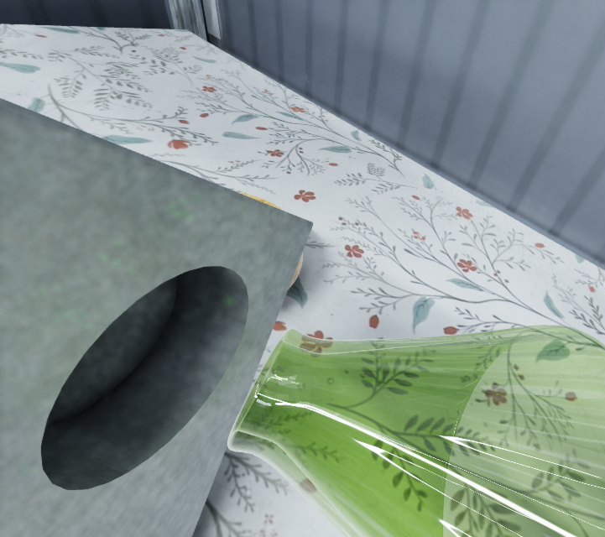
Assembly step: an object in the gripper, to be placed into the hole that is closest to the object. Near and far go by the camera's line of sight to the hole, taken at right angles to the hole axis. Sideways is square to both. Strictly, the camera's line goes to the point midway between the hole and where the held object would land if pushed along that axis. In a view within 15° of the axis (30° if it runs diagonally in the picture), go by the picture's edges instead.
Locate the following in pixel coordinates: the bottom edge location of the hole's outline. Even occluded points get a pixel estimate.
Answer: (87, 489)
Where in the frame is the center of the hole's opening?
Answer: (176, 366)
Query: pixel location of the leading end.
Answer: (259, 382)
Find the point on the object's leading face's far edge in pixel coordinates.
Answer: (262, 385)
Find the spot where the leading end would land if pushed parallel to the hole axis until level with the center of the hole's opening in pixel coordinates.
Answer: (231, 371)
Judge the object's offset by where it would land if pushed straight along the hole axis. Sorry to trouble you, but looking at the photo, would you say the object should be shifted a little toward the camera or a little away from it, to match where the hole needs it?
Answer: toward
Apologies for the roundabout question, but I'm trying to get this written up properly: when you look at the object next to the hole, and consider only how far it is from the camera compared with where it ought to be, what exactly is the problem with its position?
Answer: It's too far from the camera
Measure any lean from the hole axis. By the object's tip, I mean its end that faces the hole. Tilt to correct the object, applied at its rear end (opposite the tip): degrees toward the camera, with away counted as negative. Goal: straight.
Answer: 14°
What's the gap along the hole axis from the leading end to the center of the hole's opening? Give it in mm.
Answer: 8 mm
